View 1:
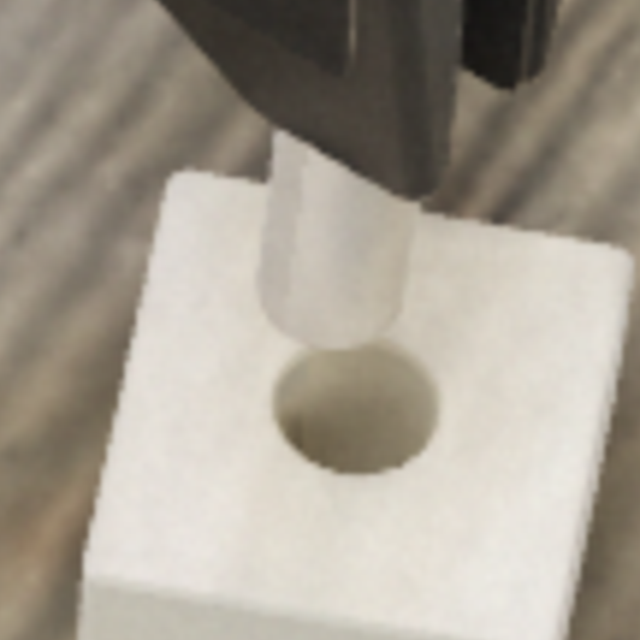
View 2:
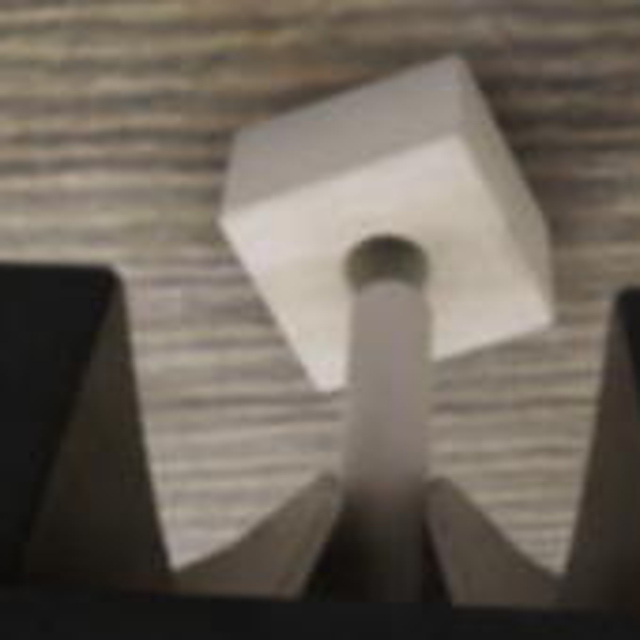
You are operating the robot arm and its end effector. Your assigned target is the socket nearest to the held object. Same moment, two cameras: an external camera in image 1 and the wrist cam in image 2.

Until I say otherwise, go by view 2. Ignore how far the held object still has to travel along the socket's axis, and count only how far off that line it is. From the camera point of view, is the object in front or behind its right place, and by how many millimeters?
In front, 3.0 mm
